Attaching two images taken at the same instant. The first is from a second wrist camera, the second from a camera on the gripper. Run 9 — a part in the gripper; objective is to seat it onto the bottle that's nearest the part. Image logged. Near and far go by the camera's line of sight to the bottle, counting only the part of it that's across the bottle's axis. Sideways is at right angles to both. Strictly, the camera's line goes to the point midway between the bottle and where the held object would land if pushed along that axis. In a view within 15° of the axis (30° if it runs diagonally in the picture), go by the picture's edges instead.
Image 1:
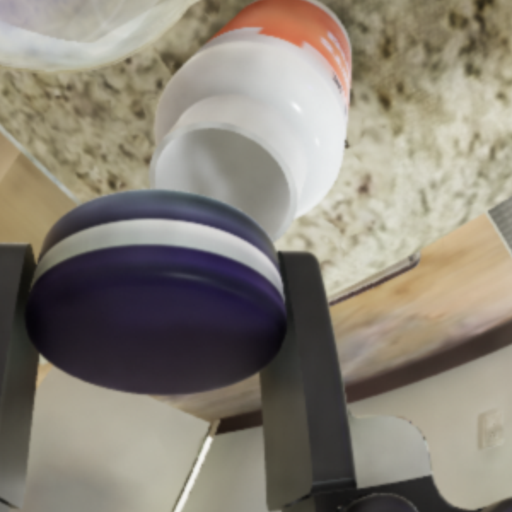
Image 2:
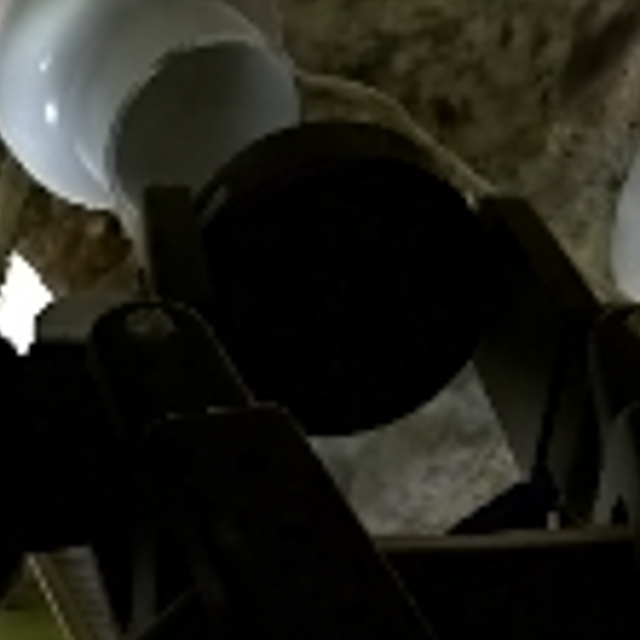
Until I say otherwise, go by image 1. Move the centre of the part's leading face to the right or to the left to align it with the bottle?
Right

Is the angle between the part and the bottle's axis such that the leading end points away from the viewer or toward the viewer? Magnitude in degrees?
2 degrees toward

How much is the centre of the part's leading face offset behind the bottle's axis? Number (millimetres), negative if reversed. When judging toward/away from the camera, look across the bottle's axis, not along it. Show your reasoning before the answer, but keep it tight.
Image 1: leading end at (158, 272), bottle at (220, 192)
Image 2: leading end at (323, 257), bottle at (209, 137)
Let g be the gap along the axis, d the offset away from image 1's camera, and s the offset to the right in image 1
s ≈ -2.9 mm
In image 1 it looks 16.6 mm out along the axis: 0.61 g + 0.79 d + 0.02 s = 16.6
In image 2 it looks 22.1 mm out along the axis: 0.64 g - 0.41 d - 0.65 s = 22.1
Solving: g = 30.2 mm, d = -2.2 mm
So: -2.2

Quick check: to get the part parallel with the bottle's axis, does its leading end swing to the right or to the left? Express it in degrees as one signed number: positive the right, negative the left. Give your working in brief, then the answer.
Leading end at (158, 272)
10 mm back along its center line: (155, 324)
If it were straight, that would be at (133, 314)
The difference has a component of 23.8 px to the right
At about 6.44 px/mm, that's 23.8 / 6.44 = 3.7 mm
Its back end leans asin(3.7 / 10) = 22° that way, so its leading end points to the left
So: 22
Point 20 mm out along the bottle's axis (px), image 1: (189, 250)
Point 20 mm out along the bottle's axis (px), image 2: (274, 203)
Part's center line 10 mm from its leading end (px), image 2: (338, 292)
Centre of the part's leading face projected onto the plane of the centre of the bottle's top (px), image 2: (221, 152)
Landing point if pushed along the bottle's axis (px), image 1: (212, 178)
